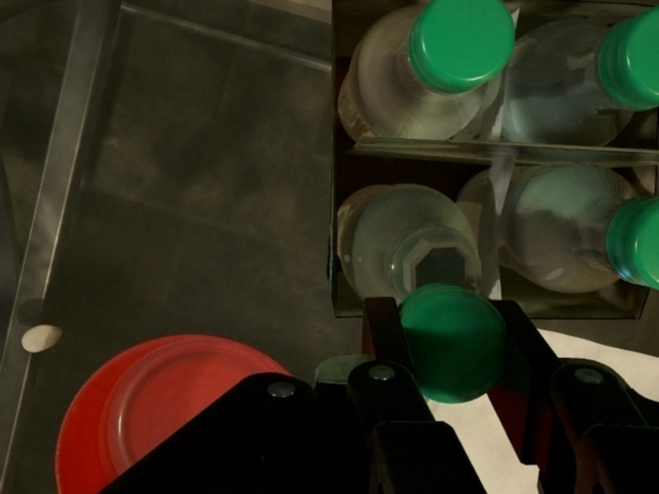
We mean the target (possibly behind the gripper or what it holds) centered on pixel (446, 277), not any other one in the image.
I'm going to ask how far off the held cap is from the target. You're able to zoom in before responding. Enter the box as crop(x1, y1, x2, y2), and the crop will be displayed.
crop(330, 190, 580, 440)
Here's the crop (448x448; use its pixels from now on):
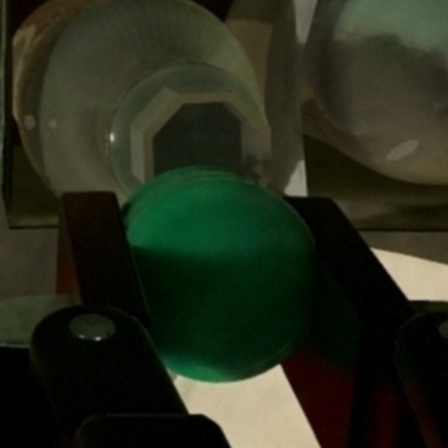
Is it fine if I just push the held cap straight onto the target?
No. Swing the held cap's rear end 2° toward the bottom of the picture, pivoting on its leading end. Shift the held cap 4.7 mm right and 11.4 mm toward the top of the picture. Then push it straight on.
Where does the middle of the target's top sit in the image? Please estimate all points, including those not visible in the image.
(207, 157)
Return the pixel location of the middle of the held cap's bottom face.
(198, 259)
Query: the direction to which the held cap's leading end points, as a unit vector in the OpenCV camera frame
[-0.01, -0.06, 1.00]
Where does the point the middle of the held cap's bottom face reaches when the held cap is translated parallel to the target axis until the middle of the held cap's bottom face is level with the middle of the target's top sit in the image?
(175, 233)
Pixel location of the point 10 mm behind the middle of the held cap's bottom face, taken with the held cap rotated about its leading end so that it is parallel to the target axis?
(215, 276)
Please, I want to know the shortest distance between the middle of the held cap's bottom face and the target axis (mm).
12.3
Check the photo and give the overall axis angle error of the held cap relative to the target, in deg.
3
